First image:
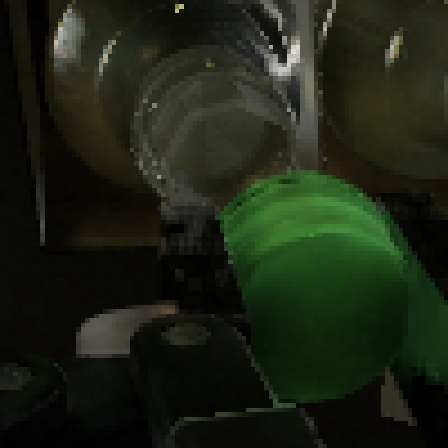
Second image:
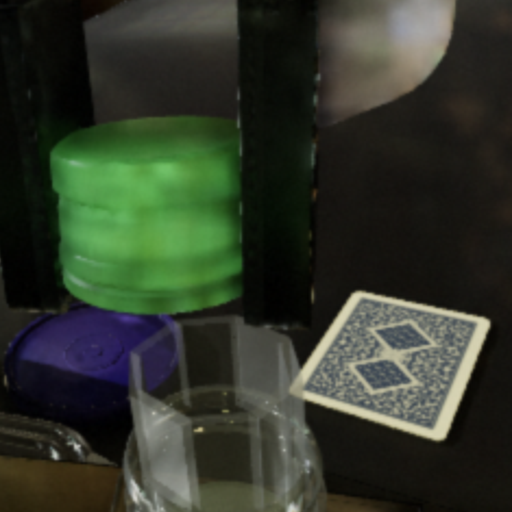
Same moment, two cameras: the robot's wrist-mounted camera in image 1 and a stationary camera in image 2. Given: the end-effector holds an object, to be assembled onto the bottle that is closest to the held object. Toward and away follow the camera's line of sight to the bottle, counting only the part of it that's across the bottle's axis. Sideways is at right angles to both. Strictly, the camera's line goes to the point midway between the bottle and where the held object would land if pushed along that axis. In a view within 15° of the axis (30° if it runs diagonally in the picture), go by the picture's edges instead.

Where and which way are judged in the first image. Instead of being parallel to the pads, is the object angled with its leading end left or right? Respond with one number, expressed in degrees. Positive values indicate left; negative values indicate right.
0.2
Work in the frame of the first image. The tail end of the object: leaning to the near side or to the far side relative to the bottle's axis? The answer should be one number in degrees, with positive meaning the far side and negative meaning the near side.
7.7
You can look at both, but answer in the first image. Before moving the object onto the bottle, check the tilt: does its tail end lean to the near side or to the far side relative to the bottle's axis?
Far side
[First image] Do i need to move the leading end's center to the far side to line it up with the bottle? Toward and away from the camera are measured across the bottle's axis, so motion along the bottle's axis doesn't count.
No
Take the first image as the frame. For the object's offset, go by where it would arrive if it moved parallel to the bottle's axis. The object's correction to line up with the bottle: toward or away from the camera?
Toward
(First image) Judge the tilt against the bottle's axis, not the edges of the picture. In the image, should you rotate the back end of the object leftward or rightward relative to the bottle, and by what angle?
Rightward, 4.8°
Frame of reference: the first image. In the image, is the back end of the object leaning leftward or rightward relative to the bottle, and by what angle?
Leftward, 4.8°
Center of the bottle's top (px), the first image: (234, 168)
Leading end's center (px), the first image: (295, 254)
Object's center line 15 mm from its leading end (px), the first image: (317, 312)
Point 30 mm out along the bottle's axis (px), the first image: (274, 241)
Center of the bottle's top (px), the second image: (210, 365)
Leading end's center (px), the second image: (162, 271)
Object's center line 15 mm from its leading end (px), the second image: (155, 155)
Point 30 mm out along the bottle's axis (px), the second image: (187, 114)
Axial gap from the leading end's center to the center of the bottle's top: 5.6 mm
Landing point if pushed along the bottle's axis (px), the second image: (166, 307)
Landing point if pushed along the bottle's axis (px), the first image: (287, 240)
